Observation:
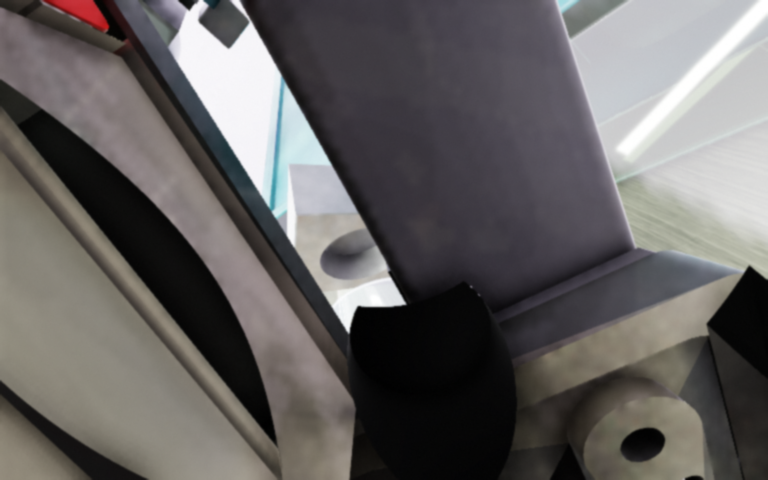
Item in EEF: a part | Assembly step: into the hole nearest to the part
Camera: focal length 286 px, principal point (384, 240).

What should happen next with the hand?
Shift the part 8.7 mm farther from the camera. Then push it straight in.

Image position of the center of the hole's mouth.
(363, 256)

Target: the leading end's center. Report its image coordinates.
(377, 304)

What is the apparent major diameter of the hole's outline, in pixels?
86

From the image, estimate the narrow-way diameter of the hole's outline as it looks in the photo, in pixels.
48

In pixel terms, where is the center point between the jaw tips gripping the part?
(381, 315)

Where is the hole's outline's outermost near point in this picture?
(355, 230)

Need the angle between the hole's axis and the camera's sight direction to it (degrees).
56

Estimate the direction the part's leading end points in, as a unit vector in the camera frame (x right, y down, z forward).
[-0.28, -0.75, 0.60]

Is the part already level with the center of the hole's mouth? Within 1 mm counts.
No

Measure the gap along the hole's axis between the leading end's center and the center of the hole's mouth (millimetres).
30.0

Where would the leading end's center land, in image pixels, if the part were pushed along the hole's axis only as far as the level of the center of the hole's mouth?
(359, 246)
